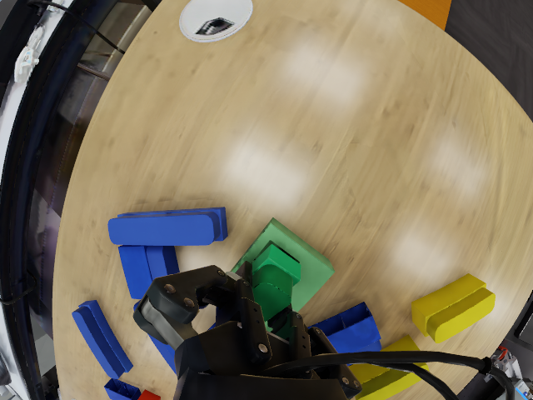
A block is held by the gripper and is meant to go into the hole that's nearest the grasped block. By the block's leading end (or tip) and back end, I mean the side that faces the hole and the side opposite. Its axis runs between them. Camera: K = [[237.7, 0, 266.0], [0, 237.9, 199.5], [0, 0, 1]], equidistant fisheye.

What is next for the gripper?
Tilt the block's back end 18 deg toward the camera, pivoting on its leading end. Roll it 2 deg counterclockwise, as seen from its back end. Shift the block 6.5 mm away from the camera. Then guide it straight in.
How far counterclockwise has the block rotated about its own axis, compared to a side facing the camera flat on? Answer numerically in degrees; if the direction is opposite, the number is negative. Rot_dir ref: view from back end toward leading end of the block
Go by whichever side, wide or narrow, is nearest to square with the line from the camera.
-27
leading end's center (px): [263, 276]
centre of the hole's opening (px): [262, 277]
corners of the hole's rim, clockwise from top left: [270, 239], [300, 262], [256, 310], [228, 290]
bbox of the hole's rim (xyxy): [228, 239, 300, 310]
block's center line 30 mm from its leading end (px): [257, 301]
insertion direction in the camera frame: [0.09, -0.08, 0.99]
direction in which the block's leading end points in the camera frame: [0.15, -0.38, 0.92]
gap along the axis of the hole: 11.7 mm
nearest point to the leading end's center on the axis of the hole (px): [261, 282]
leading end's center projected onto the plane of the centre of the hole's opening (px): [264, 271]
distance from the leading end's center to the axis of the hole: 6.5 mm
